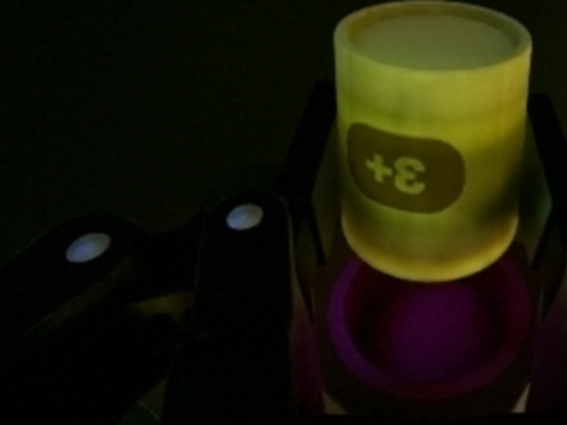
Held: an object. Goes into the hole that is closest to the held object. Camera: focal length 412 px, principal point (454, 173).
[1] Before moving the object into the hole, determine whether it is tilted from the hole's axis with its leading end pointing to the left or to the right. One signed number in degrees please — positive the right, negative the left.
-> -1

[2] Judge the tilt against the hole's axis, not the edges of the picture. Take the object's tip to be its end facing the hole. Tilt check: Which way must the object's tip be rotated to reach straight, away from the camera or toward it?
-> The tip must be rotated 3° toward the camera.

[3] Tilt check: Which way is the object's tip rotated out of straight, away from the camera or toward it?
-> The tip is rotated 3° away from the camera.

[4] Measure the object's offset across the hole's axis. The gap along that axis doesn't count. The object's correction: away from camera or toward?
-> Toward the camera.

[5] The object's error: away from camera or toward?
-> Away from the camera.
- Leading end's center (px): (430, 209)
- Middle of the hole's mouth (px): (430, 296)
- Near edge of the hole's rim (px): (431, 382)
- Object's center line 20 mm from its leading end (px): (431, 149)
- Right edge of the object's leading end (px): (516, 209)
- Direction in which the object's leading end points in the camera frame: [-0.05, 0.77, 0.63]
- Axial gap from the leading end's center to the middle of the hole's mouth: 28 mm
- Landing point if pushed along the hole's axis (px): (431, 276)
